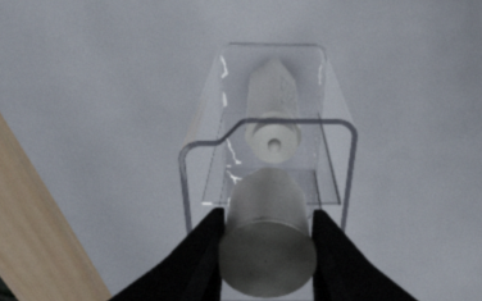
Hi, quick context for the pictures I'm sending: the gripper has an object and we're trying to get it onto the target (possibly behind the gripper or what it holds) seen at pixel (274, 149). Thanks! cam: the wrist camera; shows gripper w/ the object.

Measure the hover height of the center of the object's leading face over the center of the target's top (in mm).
33.1 mm
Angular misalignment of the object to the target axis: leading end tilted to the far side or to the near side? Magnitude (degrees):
far side, 4°
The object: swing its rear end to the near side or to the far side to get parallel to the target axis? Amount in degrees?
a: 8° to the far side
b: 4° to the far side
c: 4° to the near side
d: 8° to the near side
b
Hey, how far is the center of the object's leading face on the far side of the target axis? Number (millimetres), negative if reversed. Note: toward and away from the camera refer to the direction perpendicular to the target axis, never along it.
-3.3
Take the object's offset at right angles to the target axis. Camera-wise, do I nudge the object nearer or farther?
farther
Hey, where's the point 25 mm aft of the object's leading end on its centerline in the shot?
(266,258)
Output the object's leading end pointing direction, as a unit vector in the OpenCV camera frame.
[-0.01, -0.39, 0.92]
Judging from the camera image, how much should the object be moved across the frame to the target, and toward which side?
2.3 mm toward the right
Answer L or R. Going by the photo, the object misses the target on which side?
L
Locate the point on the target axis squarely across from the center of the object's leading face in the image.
(275,206)
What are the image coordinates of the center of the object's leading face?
(267,199)
